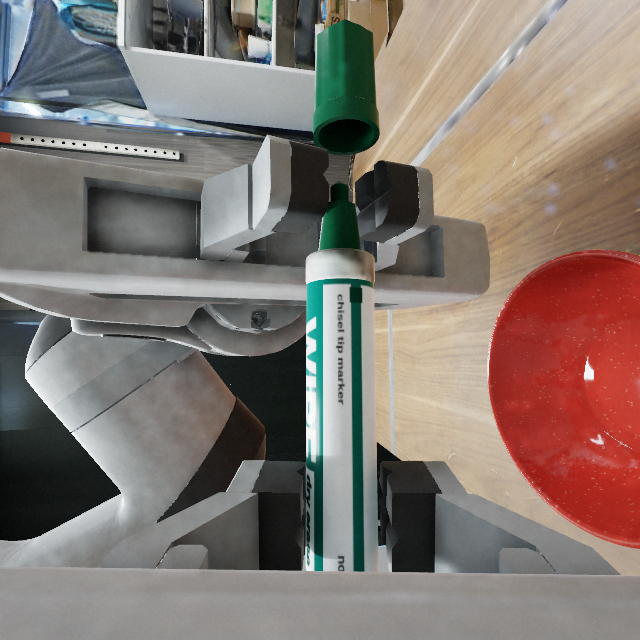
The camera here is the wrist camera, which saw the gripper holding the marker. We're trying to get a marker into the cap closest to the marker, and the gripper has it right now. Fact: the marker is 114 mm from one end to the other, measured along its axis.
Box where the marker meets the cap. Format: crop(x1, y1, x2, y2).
crop(170, 30, 450, 310)
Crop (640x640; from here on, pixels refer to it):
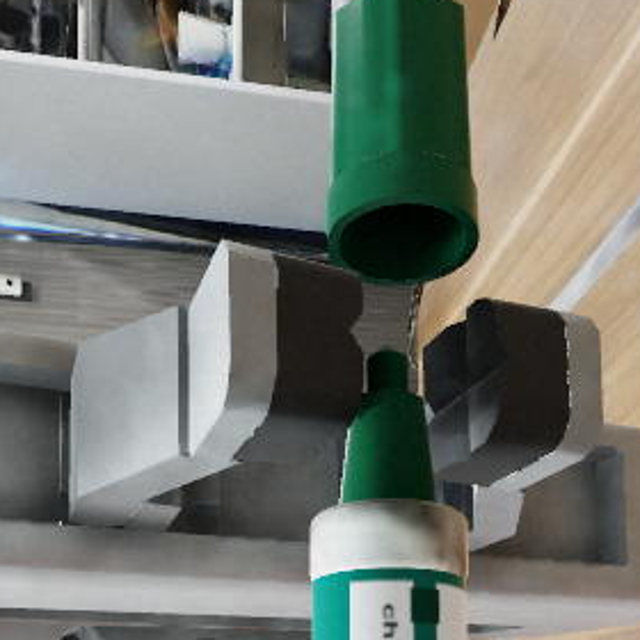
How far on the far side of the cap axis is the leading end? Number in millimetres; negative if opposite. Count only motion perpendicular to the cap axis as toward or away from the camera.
-3.3
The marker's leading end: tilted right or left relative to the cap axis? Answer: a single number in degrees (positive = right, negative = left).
+1
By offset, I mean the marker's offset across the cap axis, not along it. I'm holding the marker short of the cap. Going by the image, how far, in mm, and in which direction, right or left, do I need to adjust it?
1.9 mm, right
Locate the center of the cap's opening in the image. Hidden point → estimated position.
[402, 244]
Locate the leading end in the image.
[387, 343]
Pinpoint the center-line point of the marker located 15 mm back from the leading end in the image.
[388, 475]
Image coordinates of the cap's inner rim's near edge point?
[402, 203]
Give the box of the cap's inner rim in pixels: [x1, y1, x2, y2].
[338, 203, 467, 280]
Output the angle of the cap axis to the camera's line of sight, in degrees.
58°
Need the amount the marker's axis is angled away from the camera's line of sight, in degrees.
63°
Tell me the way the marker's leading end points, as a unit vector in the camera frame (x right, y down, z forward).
[0.00, -0.99, 0.10]
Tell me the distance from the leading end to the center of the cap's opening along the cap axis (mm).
13.4 mm
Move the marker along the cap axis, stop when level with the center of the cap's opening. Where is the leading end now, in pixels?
[384, 228]
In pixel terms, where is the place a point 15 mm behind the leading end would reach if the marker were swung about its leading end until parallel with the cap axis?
[390, 475]
